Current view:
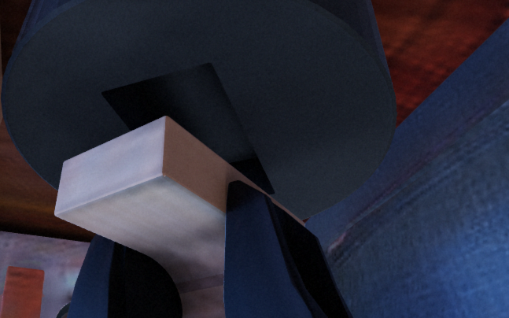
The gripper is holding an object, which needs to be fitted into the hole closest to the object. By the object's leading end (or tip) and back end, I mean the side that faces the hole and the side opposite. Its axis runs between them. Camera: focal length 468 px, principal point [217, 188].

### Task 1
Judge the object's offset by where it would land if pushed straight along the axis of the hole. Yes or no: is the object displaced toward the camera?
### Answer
Yes
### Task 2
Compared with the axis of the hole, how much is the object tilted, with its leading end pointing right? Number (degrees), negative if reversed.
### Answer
-2
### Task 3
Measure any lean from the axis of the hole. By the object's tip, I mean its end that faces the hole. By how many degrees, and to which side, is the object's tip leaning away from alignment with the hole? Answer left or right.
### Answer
2 degrees, left
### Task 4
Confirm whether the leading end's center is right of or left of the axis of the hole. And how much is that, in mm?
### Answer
right, 0.3 mm
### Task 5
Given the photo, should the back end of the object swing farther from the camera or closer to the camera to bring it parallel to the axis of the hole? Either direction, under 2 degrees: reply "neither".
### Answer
closer
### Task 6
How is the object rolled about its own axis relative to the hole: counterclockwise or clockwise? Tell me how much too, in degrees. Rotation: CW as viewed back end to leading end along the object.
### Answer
counterclockwise, 14 degrees
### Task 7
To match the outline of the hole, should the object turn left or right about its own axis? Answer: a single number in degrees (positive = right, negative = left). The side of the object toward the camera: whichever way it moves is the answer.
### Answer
14
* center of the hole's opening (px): [199, 149]
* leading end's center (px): [198, 194]
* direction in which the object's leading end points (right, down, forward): [0.00, -0.88, 0.47]
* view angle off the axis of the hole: 52 degrees
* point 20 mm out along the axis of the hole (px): [196, 207]
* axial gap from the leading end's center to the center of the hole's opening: 23.5 mm
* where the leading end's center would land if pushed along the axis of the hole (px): [202, 123]
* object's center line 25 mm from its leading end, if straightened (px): [193, 290]
